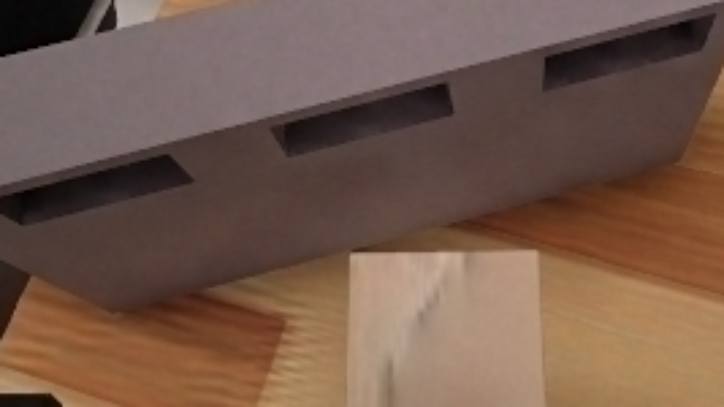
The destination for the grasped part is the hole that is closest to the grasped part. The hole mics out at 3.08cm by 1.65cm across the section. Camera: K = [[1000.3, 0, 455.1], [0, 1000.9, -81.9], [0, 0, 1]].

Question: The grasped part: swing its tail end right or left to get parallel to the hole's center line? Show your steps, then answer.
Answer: Leading end at (444, 257)
10 mm back along its center line: (445, 325)
If it were straight, that would be at (460, 322)
The difference has a component of 15.0 px left
At about 6.55 px/mm, that's 15.0 / 6.55 = 2.3 mm
Its tail end leans asin(2.3 / 10) = 13° that way, so its leading end points right
=> Right
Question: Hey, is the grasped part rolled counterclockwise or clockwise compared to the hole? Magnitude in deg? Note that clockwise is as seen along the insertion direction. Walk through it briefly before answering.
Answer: Across its leading end, its midline runs from (353, 258) to (536, 255)
Matched to the hole, that would run from (354, 259) to (536, 255)
So it's rolled about 2° clockwise
=> Clockwise, 2°
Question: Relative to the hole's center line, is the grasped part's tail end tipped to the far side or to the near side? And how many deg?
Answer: Far side, 5°
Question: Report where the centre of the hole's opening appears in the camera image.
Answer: (365, 121)
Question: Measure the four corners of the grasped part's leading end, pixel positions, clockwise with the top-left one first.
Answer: (349, 251), (539, 248), (533, 262), (358, 265)
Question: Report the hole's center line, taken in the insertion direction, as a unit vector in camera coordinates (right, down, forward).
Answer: [-0.24, -0.83, 0.51]
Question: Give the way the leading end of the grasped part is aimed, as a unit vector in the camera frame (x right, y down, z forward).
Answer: [-0.01, -0.89, 0.45]
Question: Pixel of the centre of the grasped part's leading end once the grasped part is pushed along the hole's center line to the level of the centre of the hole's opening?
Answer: (408, 102)
